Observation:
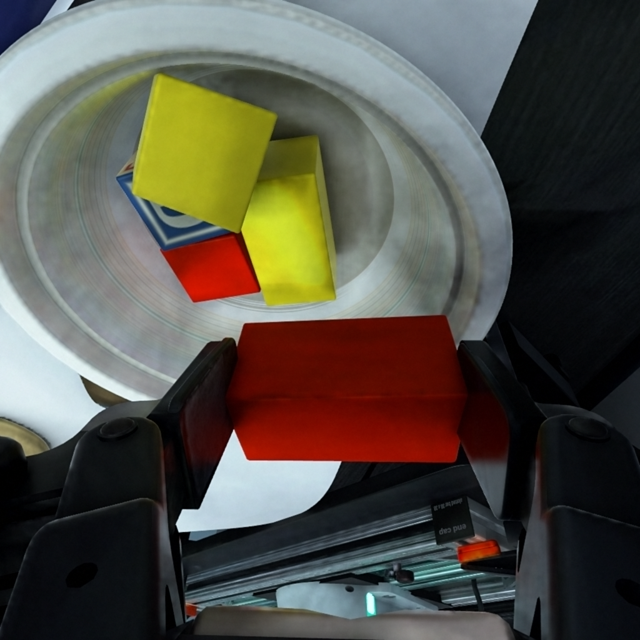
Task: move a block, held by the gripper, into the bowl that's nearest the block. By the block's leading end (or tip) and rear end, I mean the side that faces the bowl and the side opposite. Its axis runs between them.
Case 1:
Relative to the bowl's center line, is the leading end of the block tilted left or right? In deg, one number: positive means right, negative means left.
+1.9
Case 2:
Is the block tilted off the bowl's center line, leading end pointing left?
no
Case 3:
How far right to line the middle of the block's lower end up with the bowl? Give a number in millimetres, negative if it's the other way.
-32.0
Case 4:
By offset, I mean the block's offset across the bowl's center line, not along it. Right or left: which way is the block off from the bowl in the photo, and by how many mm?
Right, 32.0 mm
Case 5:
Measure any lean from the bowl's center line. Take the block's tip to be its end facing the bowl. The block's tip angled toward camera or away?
away
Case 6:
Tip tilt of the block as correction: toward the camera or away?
As correction, the tip should be tilted 6.6° toward the camera.
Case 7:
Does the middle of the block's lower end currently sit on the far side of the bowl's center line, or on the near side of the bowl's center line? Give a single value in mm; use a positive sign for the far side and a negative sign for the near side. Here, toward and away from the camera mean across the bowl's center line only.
+4.0
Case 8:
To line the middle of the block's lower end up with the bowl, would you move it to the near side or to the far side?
near side
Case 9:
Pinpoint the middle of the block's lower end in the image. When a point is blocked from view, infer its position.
(345, 353)
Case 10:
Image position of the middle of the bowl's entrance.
(245, 308)
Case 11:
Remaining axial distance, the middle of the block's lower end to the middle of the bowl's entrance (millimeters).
10.9 mm
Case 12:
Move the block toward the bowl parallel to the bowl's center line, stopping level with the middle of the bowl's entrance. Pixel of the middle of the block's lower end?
(344, 326)
